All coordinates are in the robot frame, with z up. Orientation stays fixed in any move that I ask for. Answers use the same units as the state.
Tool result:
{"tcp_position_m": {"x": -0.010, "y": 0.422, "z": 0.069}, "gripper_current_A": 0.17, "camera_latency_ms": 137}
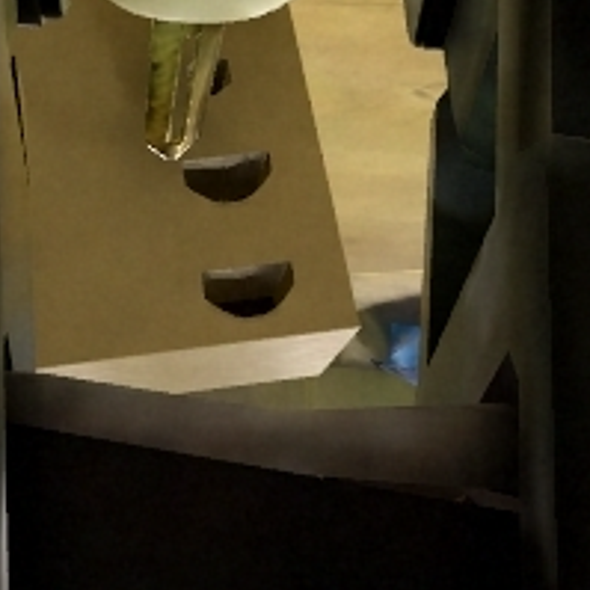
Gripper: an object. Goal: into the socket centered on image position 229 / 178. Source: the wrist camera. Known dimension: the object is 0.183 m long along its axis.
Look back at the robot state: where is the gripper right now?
{"x": -0.010, "y": 0.422, "z": 0.069}
